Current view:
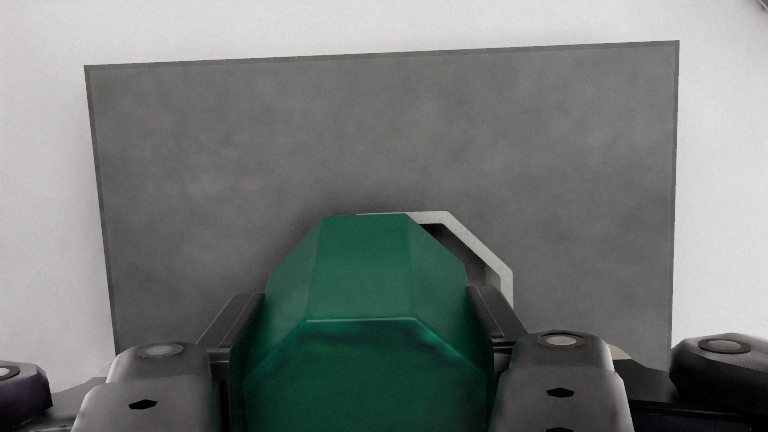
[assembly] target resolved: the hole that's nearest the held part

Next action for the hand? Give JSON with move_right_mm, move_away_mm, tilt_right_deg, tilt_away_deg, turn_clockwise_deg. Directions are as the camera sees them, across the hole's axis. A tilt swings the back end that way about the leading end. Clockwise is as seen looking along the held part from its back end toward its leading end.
{"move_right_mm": 7.0, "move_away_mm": 5.4, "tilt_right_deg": 1, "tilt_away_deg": -11, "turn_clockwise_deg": 0}
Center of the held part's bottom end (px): (369, 302)
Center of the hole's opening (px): (405, 318)
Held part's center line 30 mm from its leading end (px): (366, 391)
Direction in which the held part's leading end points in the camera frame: [0.00, -0.38, 0.93]
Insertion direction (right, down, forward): [-0.01, -0.19, 0.98]
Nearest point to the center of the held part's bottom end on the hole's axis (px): (406, 327)
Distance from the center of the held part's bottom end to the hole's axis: 8.8 mm
